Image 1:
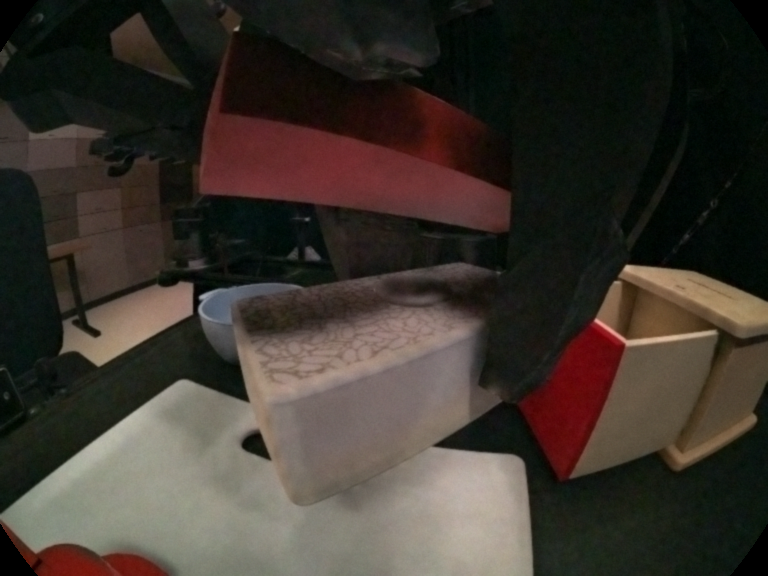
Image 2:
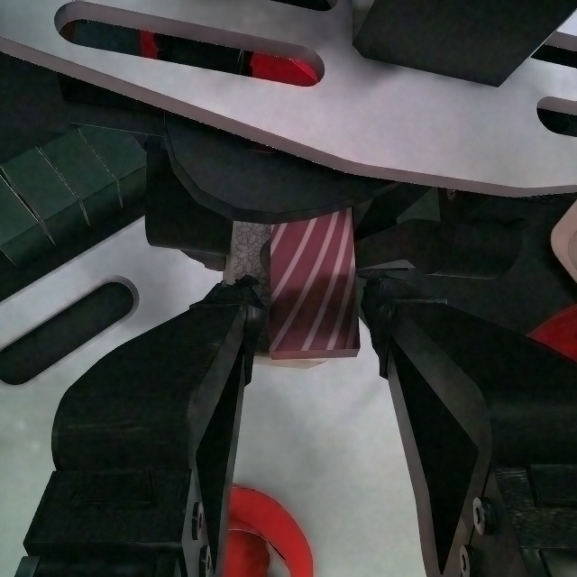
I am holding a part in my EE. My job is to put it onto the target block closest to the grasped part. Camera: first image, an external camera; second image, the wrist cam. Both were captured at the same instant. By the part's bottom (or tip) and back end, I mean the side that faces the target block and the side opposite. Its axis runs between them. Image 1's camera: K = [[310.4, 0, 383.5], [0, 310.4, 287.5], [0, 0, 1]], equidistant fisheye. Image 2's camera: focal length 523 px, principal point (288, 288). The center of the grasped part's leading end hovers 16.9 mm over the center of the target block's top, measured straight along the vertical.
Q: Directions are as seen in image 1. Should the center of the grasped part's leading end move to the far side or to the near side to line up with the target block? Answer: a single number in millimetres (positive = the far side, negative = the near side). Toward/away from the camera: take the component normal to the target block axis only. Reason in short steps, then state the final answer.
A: Image 1: bottom at (432, 199), target block at (414, 283)
Image 2: bottom at (312, 244), target block at (283, 256)
Let g be the gap along the axis, d the offset away from image 1's camera, and s the offset to the right in image 1
s ≈ 2.8 mm
In image 1 it looks 14.9 mm out along the axis: 0.96 g + 0.27 d - 0.01 s = 14.9
In image 2 it looks 5.4 mm across the axis (right is positive): -0.98 d + 0.18 s = 5.4
Solving: g = 17.0 mm, d = -5.0 mm
Answer: 5.0
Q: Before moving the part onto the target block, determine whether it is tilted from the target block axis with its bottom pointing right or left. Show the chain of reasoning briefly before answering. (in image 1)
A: Bottom at (432, 199)
10 mm back along its center line: (429, 149)
If it were straight, that would be at (434, 144)
The difference has a component of 4.3 px left
At about 5.55 px/mm, that's 4.3 / 5.55 = 0.8 mm
Its back end leans asin(0.8 / 10) = 5° that way, so its bottom points right
Answer: right
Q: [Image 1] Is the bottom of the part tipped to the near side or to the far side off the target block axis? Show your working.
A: If it were straight, the part would be seen about 90° from end-on
It's seen about 107° from end-on
Its back end leans 107 - 90 = 17° to the far side, so its bottom points to the near side
Answer: near side
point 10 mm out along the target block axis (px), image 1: (416, 234)
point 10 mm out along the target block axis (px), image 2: (290, 246)
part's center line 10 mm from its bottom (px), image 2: (312, 228)
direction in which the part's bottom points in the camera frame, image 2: [0.04, 0.40, 0.92]
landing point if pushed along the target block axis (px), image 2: (298, 260)
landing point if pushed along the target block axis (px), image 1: (428, 291)
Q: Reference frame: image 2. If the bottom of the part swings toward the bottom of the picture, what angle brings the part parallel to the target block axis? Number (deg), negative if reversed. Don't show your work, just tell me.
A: -8
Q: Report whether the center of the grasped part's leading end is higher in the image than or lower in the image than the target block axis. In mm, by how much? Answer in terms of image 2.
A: lower, 1.3 mm
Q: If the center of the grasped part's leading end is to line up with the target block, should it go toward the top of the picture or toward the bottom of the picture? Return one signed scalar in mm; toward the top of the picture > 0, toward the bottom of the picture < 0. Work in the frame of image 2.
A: 1.3
